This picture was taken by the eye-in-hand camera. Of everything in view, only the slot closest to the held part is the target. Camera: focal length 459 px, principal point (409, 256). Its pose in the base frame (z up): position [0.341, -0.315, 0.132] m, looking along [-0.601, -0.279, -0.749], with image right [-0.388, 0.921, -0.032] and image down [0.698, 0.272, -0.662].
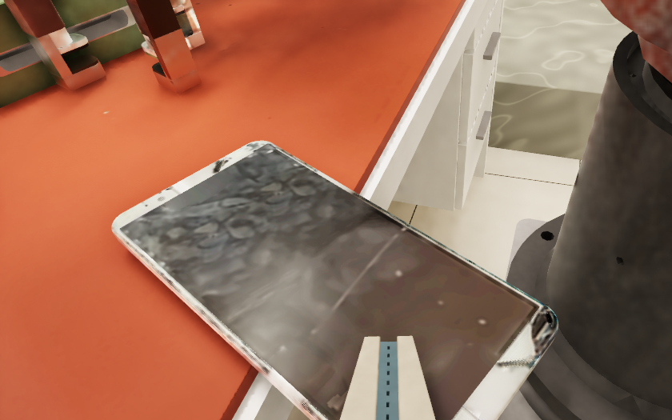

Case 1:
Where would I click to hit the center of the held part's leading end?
(193, 181)

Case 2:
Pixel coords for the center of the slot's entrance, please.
(68, 39)

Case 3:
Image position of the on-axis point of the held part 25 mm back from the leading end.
(227, 207)

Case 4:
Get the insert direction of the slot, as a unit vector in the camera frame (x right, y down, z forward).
[-0.80, -0.43, 0.42]

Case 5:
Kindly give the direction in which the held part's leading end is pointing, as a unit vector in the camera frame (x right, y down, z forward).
[-0.77, -0.49, 0.42]

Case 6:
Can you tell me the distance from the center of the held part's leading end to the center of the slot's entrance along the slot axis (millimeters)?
159.8

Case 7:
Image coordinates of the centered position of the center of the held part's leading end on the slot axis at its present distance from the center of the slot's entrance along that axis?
(244, 123)

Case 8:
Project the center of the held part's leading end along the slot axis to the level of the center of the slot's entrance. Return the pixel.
(24, 80)

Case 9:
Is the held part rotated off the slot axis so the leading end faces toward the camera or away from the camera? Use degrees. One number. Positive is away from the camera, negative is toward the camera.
0

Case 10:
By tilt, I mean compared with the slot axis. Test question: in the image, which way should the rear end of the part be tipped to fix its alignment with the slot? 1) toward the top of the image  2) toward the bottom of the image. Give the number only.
1

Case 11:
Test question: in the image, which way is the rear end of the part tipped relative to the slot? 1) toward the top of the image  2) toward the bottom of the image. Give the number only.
2

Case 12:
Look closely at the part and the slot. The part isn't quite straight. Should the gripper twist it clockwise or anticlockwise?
anticlockwise

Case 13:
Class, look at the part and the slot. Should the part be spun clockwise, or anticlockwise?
anticlockwise

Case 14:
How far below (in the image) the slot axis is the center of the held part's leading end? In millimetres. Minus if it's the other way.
33.2

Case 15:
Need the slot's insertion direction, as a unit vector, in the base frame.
[-0.24, -0.97, 0.00]

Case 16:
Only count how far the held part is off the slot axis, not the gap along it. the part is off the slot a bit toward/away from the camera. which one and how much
toward, 9.1 mm

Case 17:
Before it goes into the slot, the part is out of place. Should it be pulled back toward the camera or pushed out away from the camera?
Pushed out

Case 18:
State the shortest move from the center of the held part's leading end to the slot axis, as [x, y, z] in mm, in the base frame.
[-31.5, 7.8, 11.5]
